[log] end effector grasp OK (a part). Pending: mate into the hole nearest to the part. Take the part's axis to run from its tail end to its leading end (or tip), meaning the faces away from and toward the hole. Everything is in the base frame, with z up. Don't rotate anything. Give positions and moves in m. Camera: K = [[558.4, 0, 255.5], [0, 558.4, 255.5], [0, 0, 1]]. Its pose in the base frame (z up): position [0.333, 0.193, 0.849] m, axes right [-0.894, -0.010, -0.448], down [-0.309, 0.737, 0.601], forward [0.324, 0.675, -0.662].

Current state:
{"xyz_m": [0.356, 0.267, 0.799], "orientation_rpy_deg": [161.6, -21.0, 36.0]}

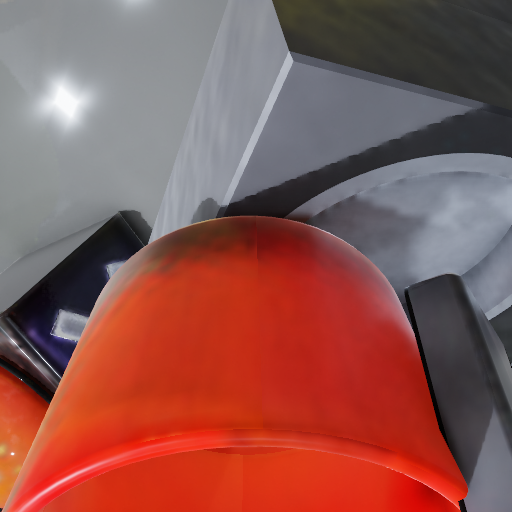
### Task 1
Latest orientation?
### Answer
[161.6, -21.0, 36.0]
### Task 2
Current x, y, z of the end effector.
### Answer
[0.356, 0.267, 0.799]
